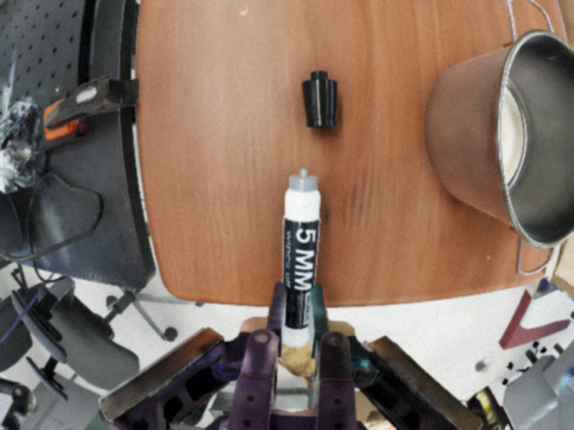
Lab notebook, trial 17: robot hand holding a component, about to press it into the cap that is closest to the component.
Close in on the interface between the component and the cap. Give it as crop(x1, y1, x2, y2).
crop(200, 90, 410, 300)
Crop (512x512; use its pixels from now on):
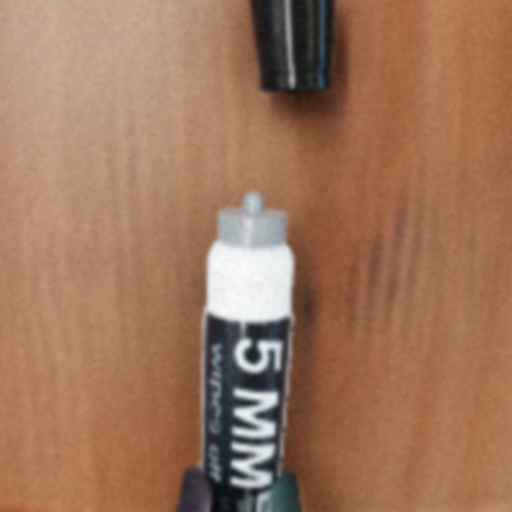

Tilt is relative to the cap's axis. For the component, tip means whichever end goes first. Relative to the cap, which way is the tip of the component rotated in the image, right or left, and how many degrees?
Right, 4 degrees

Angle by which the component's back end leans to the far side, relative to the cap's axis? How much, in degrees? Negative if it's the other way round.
-1

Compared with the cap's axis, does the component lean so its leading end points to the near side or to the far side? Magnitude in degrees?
Far side, 1 degree
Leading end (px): [253, 191]
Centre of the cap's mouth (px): [296, 90]
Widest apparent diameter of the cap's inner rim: 66 px
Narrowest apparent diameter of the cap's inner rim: 2 px
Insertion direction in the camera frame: [-0.05, -0.95, -0.31]
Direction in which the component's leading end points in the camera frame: [0.03, -0.95, -0.30]
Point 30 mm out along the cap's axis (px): [299, 231]
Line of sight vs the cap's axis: 88 degrees
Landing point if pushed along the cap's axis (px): [250, 89]
